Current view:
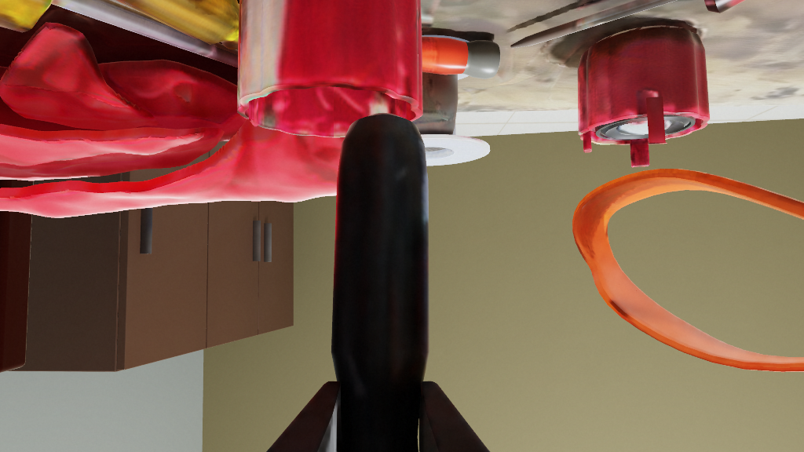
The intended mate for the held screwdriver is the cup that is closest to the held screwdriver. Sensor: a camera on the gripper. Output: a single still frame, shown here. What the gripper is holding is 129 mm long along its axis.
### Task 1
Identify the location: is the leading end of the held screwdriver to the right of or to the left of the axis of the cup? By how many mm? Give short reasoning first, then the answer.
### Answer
Leading end at (383, 122), cup at (332, 114)
Gap along the axis ≈ 8.8 mm
Pushed straight in, it lands at (383, 86)
Its miss has a component of 50.9 px to the right
Scale that way ≈ 3.9 px/mm
Offset = 50.9 / 3.9 = 13.1 mm
=> 13.1 mm right
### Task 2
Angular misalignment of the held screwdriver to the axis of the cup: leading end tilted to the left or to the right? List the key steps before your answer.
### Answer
Leading end at (383, 122)
50 mm back along its center line: (381, 337)
If it were straight, that would be at (387, 337)
The difference has a component of 7.5 px to the left
At about 4.57 px/mm, that's 7.5 / 4.57 = 1.6 mm
Its back end leans asin(1.6 / 50) = 2° that way, so its leading end points to the right
=> right
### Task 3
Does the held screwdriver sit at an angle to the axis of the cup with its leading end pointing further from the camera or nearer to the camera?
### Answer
further
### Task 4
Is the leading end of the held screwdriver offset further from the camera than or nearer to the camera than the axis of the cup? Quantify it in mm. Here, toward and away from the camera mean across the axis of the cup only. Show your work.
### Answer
Leading end at (383, 122), cup at (332, 114)
Gap along the axis ≈ 8.8 mm
Pushed straight in, it lands at (383, 86)
Its miss has a component of 28.8 px nearer to the camera
Scale that way ≈ 1.23 px/mm
Offset = 28.8 / 1.23 = 23.4 mm
=> 23.4 mm nearer
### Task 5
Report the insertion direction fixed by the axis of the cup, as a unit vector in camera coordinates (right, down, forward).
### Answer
[-0.02, -1.00, 0.09]
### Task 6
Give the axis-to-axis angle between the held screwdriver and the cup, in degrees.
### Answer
11
